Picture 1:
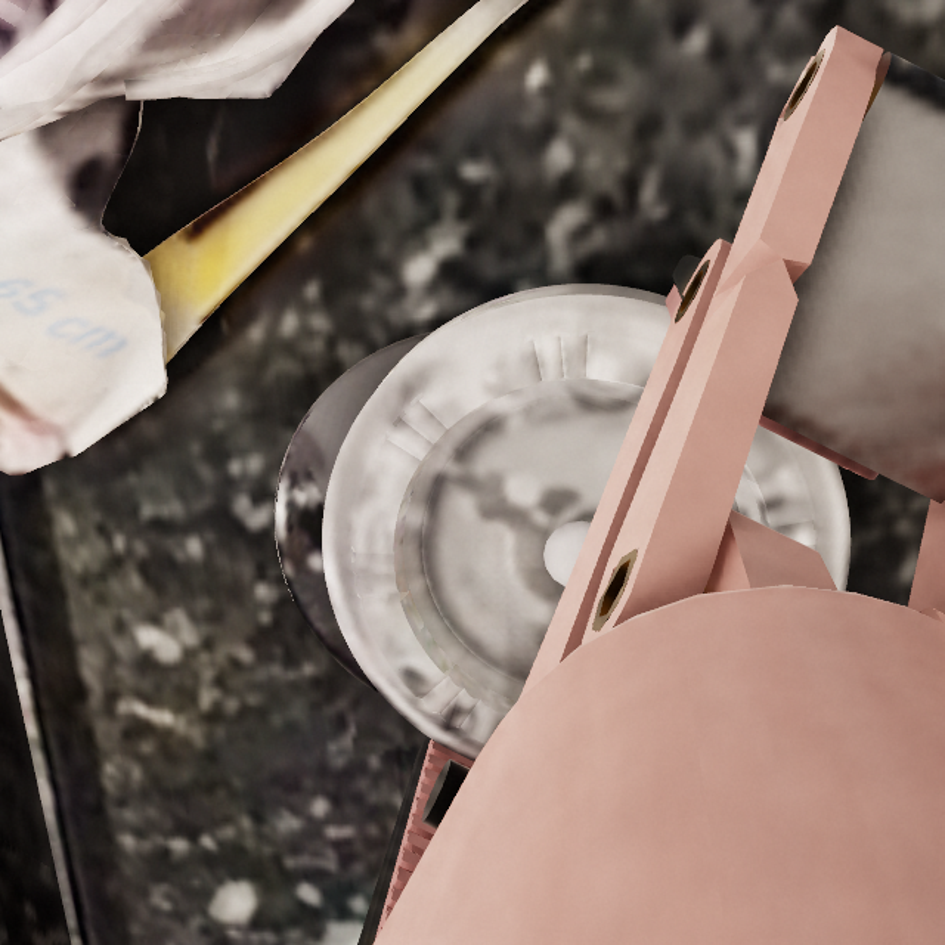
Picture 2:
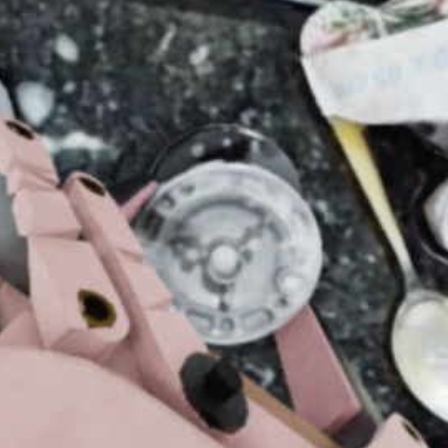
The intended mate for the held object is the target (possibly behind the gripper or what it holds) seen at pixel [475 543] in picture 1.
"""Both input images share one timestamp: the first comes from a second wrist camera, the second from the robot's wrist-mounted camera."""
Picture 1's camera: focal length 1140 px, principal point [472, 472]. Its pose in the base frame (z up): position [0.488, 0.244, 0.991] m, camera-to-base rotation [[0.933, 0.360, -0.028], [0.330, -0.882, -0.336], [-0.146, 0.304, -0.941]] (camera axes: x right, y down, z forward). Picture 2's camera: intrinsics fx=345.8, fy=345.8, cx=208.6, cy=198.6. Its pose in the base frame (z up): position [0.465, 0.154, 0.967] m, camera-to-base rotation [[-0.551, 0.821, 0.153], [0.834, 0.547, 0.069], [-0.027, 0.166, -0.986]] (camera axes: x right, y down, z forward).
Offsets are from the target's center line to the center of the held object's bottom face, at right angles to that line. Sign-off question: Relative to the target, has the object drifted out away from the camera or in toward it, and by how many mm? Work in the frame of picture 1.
In toward the camera, 8.9 mm

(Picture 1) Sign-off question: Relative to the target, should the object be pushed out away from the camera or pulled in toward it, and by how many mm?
Out away from the camera, 8.9 mm

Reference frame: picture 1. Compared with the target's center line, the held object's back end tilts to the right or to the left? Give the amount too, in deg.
Right, 3°

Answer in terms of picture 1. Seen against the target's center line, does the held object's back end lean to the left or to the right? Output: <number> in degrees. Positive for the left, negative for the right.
-3

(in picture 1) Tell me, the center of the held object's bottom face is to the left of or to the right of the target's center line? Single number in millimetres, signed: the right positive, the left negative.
+15.7

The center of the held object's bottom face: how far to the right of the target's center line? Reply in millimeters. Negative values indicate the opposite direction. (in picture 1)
+15.7

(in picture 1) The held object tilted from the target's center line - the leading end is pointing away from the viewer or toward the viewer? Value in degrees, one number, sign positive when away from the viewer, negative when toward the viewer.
+1
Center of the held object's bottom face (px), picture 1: [580, 530]
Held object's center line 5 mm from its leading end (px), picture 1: [580, 541]
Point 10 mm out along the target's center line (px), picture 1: [466, 566]
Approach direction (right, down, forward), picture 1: [0.15, -0.30, 0.94]
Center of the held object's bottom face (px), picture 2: [223, 248]
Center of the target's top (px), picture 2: [222, 205]
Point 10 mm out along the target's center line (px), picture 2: [223, 210]
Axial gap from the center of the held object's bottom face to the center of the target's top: 4.6 mm
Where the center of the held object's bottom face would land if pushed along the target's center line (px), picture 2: [223, 245]
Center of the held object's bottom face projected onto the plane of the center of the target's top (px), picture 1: [582, 520]
